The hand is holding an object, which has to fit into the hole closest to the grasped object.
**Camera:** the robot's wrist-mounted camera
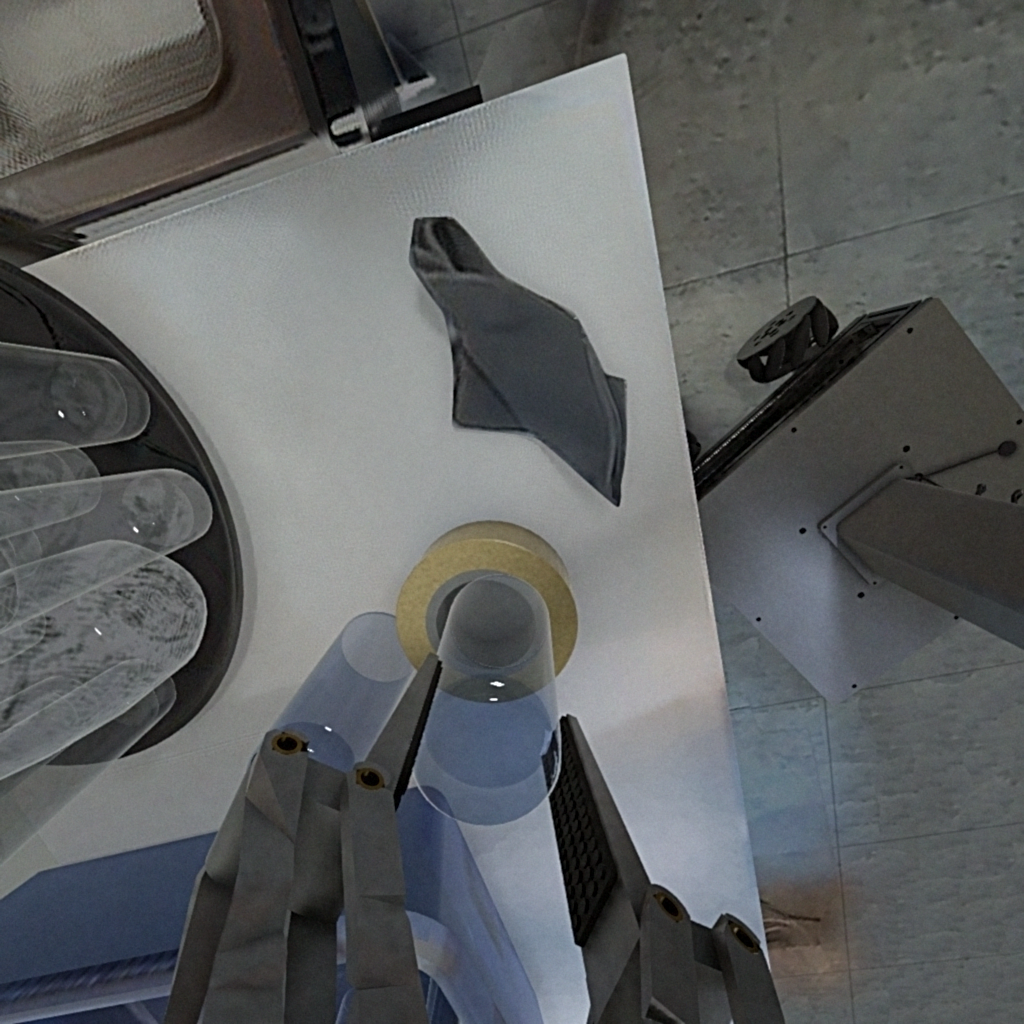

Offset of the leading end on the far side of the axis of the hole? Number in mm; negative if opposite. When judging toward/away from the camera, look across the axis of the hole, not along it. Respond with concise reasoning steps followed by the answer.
Leading end at (499, 621), hole at (485, 626)
Gap along the axis ≈ 3.8 mm
Pushed straight in, it lands at (499, 618)
Its miss has a component of 9.7 px to the near side
Scale that way ≈ 1.4 px/mm
Offset = 9.7 / 1.4 = 6.9 mm
Answer: -6.9

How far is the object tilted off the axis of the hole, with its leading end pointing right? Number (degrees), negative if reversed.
-1

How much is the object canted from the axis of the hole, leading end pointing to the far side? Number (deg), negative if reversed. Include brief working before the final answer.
Leading end at (499, 621)
50 mm back along its center line: (495, 661)
If it were straight, that would be at (491, 671)
The difference has a component of 10.3 px to the near side
At about 1.69 px/mm, that's 10.3 / 1.69 = 6.1 mm
Its rear end leans asin(6.1 / 50) = 7° that way, so its leading end points to the far side
Answer: 7

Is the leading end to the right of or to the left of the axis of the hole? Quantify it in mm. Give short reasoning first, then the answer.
Leading end at (499, 621), hole at (485, 626)
Gap along the axis ≈ 3.8 mm
Pushed straight in, it lands at (499, 618)
Its miss has a component of 12.4 px right
Scale that way ≈ 1.57 px/mm
Offset = 12.4 / 1.57 = 7.9 mm
Answer: 7.9 mm right
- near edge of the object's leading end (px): (508, 574)
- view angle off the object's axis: 23°
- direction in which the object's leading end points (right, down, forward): [0.01, -0.15, 0.99]
